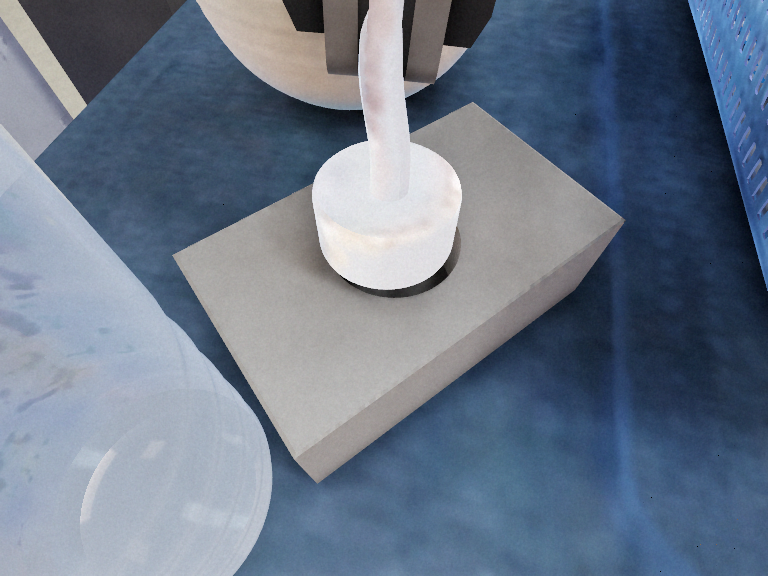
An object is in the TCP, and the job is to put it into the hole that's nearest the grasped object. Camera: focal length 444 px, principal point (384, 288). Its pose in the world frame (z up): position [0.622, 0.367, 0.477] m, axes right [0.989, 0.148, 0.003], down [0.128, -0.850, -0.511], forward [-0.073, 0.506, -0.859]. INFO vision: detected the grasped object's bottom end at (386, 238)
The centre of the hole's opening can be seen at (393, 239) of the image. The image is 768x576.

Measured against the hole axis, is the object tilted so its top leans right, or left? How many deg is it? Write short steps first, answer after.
Leading end at (386, 238)
50 mm back along its center line: (391, 7)
If it were straight, that would be at (388, 19)
The difference has a component of 2.6 px right
At about 7.12 px/mm, that's 2.6 / 7.12 = 0.4 mm
Its top leans asin(0.4 / 50) = 0° that way
Final answer: 0 degrees
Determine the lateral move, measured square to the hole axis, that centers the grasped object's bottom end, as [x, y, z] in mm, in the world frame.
[1.6, 1.9, 0.0]
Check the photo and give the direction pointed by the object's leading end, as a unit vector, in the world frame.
[0.00, -0.07, -1.00]
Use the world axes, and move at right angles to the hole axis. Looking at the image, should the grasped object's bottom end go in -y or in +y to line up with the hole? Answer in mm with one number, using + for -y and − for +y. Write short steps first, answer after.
Move right ≈ 1.9 mm, along [0.99, 0.12, 0.00]
Move away from the camera ≈ 1.7 mm, along [-0.12, 0.99, 0.00]
y: 1.9 × 0.12 + 1.7 × 0.99 = 1.9 mm
Final answer: -1.9
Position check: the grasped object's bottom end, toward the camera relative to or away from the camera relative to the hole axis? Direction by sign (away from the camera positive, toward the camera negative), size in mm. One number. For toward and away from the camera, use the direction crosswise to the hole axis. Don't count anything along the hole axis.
-1.7
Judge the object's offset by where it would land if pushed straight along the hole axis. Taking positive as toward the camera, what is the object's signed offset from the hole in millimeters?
+1.7 mm
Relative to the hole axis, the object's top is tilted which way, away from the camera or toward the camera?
Away
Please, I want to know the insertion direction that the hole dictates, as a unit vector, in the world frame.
[0.00, 0.00, -1.00]
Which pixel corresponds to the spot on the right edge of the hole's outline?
(461, 241)
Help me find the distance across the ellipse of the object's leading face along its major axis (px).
130 px
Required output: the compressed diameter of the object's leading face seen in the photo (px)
99 px
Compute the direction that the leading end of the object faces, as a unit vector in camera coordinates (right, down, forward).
[-0.01, 0.57, 0.82]
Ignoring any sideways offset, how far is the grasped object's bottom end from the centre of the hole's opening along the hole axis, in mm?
2.4 mm
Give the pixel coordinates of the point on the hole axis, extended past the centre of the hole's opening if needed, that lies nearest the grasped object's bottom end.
(394, 233)
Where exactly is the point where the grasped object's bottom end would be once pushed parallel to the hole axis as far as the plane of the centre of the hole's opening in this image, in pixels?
(386, 245)
